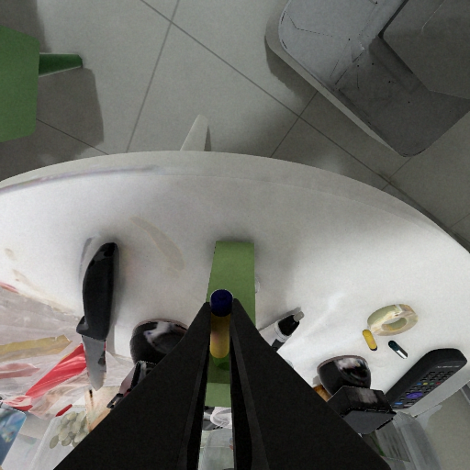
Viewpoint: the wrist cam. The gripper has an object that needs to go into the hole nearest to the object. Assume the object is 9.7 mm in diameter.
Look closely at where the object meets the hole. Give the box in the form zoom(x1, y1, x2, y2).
zoom(190, 280, 290, 380)
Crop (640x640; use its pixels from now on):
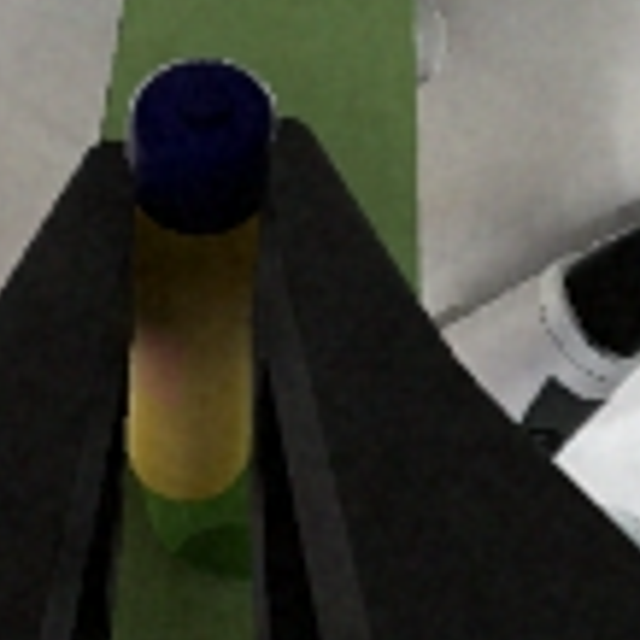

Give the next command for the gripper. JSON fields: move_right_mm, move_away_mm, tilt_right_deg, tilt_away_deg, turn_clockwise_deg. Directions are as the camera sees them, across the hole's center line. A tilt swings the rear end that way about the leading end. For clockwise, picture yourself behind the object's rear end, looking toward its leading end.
{"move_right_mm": 4.1, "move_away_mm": -0.8, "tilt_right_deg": -1, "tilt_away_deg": -3, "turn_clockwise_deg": 0}
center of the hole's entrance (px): (239, 480)
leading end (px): (188, 445)
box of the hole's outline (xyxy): [143, 389, 333, 580]
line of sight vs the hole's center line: 26°
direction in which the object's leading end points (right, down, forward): [-0.06, 0.81, 0.58]
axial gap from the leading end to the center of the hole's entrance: 4.1 mm
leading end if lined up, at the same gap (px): (240, 455)
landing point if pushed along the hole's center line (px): (188, 470)
